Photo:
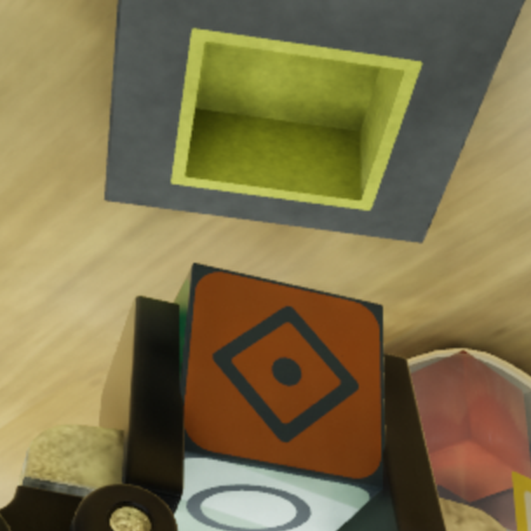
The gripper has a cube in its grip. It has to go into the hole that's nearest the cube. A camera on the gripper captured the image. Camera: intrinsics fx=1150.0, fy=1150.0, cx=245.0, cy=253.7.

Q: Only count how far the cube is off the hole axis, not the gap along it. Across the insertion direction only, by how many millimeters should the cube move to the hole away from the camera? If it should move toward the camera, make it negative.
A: -8.5 mm
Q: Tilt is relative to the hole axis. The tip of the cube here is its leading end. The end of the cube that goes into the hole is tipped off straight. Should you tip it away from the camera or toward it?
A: away
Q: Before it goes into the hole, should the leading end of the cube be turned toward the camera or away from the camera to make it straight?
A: away
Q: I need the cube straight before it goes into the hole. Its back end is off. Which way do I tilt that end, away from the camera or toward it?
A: Toward the camera.
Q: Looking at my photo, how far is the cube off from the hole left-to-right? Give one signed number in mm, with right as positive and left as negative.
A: -3.1 mm
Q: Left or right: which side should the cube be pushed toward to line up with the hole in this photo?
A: right
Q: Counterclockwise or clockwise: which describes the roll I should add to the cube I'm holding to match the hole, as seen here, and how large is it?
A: Counterclockwise, 9.8°.
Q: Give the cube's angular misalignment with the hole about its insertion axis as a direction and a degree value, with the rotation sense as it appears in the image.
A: clockwise 9.8 deg
